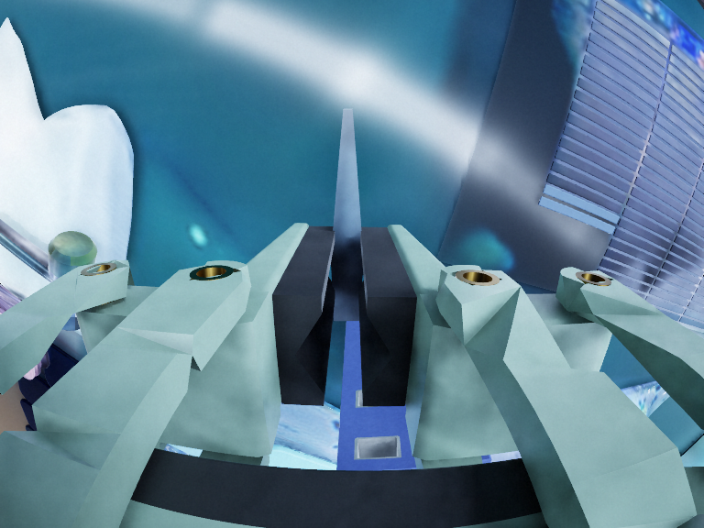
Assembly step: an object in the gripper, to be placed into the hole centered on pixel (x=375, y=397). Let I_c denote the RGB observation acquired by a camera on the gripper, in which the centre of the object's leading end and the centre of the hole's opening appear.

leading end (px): (346, 317)
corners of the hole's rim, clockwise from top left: (358, 391), (392, 389), (394, 404), (358, 406)
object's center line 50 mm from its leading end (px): (347, 154)
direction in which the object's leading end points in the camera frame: [-0.01, 0.88, 0.47]
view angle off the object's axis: 53°
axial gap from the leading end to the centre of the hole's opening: 30 mm
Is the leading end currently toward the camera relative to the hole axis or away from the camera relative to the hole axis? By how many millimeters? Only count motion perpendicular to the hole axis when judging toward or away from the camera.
away, 7 mm
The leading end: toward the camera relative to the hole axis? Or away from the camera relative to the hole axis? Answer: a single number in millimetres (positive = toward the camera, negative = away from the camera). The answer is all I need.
-7
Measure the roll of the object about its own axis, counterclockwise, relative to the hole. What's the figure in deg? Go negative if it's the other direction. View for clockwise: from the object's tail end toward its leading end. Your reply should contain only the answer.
2
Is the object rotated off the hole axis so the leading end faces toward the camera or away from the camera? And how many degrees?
away, 3°
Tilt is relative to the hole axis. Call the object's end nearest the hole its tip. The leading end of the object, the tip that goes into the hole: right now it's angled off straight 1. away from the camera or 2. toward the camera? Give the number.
1
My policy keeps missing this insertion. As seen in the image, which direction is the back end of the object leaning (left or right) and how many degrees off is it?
Right, 5 degrees
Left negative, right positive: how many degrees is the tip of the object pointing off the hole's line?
-5°
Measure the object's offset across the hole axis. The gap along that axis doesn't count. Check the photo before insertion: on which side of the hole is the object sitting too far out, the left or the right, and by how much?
The left, 7 mm
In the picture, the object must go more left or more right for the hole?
More right
